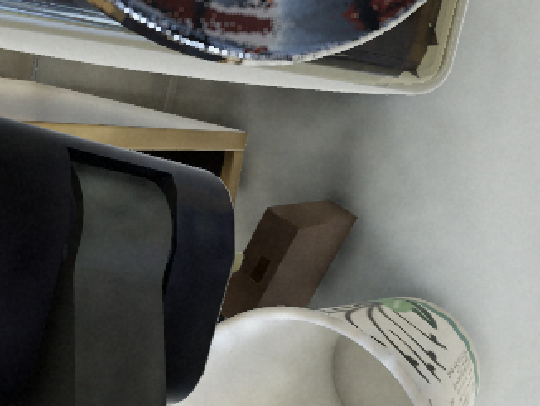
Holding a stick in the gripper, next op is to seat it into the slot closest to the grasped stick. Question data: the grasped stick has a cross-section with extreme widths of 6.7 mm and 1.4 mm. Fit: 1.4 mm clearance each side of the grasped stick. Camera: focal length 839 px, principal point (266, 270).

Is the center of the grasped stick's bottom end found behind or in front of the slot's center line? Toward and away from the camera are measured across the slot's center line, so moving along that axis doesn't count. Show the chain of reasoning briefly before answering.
Leading end at (240, 260), slot at (260, 269)
Gap along the axis ≈ 8.6 mm
Pushed straight in, it lands at (252, 257)
Its miss has a component of 5.0 px away from the viewer
Scale that way ≈ 2.53 px/mm
Offset = 5.0 / 2.53 = 2.0 mm
So: Behind
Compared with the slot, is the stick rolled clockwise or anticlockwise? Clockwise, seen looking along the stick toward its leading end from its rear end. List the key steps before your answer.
Across its leading end, its midline runs from (238, 269) to (243, 251)
Matched to the slot, that would run from (236, 268) to (245, 252)
So it's rolled about 10° anticlockwise
So: Anticlockwise
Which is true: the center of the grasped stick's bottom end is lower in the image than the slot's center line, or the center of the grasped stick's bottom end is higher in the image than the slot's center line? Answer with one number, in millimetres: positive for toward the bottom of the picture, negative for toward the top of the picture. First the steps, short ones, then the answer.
Leading end at (240, 260), slot at (260, 269)
Gap along the axis ≈ 8.6 mm
Pushed straight in, it lands at (252, 257)
Its miss has a component of 13.4 px toward the top of the picture
Scale that way ≈ 2.85 px/mm
Offset = 13.4 / 2.85 = 4.7 mm
So: -4.7
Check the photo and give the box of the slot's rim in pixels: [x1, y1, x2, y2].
[249, 254, 271, 284]
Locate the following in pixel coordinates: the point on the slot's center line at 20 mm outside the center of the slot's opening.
(233, 276)
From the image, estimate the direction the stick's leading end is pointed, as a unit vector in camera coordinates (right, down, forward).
[0.44, -0.12, 0.89]
